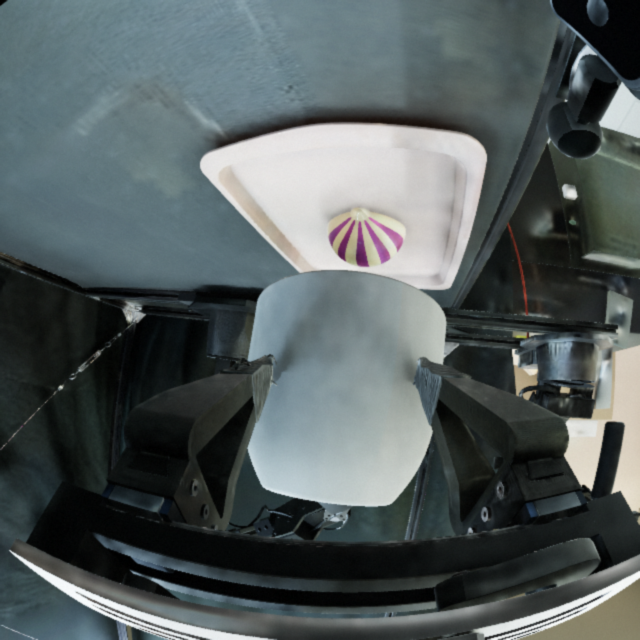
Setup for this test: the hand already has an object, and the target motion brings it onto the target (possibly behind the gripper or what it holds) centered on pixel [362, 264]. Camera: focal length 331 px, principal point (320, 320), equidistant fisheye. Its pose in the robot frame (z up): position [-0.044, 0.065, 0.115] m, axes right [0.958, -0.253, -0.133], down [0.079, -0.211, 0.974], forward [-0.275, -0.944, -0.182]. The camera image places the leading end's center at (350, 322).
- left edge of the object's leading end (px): (260, 312)
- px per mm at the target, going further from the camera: 0.5
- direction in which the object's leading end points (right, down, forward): [0.14, -0.89, 0.43]
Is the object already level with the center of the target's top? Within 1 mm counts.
no
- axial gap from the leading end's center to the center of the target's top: 41.4 mm
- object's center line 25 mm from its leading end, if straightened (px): (346, 359)
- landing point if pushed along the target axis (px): (357, 263)
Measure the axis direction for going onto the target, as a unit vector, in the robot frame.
[0.00, 0.00, -1.00]
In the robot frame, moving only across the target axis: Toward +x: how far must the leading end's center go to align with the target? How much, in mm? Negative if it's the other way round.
3.9
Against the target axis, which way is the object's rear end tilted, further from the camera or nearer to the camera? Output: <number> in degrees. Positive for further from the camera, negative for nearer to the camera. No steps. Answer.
-15
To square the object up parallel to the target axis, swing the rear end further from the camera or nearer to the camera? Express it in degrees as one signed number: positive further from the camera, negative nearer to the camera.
15
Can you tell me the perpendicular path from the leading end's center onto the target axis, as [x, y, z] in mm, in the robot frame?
[3.9, -0.6, 0.0]
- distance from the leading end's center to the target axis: 3.9 mm
